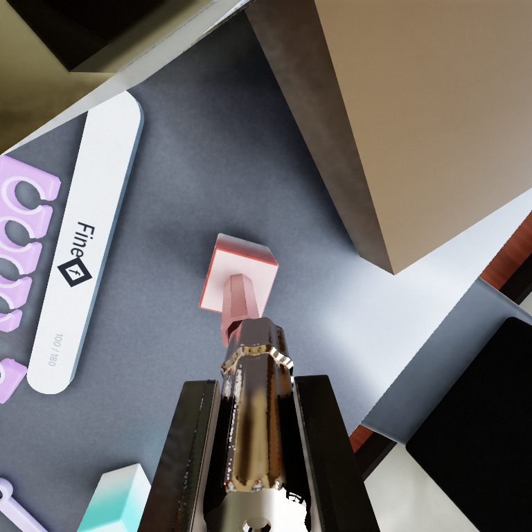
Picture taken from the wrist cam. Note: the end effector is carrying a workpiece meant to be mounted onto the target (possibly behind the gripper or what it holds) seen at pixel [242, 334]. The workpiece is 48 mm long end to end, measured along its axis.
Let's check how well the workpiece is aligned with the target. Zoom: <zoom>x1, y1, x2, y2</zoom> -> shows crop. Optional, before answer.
<zoom>170, 280, 370, 480</zoom>
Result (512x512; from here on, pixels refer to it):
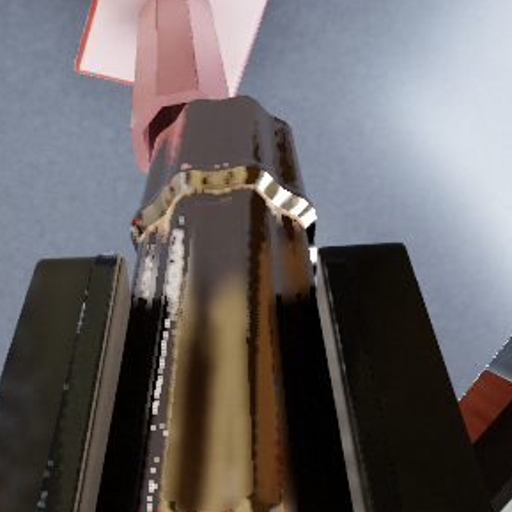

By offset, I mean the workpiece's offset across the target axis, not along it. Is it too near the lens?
No

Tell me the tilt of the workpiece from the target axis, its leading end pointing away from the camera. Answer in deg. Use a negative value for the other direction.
-0.9

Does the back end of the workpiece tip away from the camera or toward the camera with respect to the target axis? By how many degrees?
away, 0.9°

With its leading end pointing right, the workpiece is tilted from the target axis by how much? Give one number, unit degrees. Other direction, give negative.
5.4

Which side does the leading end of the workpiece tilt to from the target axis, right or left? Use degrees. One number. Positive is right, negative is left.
5.4

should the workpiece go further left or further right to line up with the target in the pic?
further left

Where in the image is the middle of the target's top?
[185, 139]

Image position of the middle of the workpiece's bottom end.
[226, 158]

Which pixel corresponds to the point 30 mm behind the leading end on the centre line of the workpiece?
[225, 367]

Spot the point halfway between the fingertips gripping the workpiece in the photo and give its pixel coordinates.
[224, 341]

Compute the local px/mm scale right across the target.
8.3

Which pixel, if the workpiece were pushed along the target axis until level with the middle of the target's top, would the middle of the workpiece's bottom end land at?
[223, 139]
